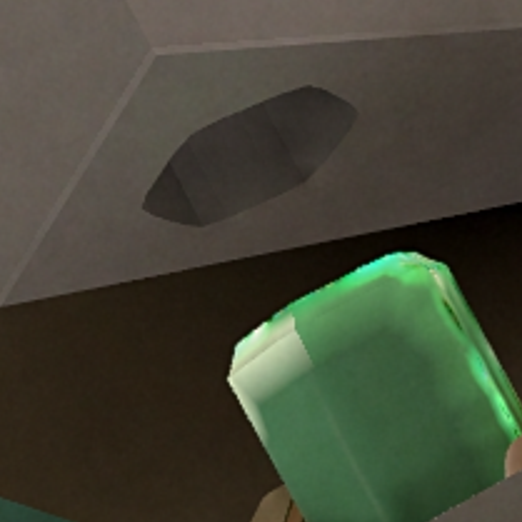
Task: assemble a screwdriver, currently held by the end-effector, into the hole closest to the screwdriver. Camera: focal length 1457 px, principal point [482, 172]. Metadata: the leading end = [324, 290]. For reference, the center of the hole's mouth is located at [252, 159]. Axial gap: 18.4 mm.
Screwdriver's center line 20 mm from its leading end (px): [419, 469]
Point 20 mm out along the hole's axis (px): [338, 315]
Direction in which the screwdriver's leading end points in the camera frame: [-0.48, -0.86, 0.15]
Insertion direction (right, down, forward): [-0.49, -0.80, 0.34]
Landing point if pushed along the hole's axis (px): [244, 145]
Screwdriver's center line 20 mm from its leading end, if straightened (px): [419, 464]

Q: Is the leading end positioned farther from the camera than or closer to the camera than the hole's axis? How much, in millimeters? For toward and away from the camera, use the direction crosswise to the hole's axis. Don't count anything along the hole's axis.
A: Closer, 4.2 mm

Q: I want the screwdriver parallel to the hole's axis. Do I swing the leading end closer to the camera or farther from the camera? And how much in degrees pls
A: Farther, 11°

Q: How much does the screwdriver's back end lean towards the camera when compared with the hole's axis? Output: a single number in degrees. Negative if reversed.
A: -11
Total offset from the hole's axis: 4.2 mm
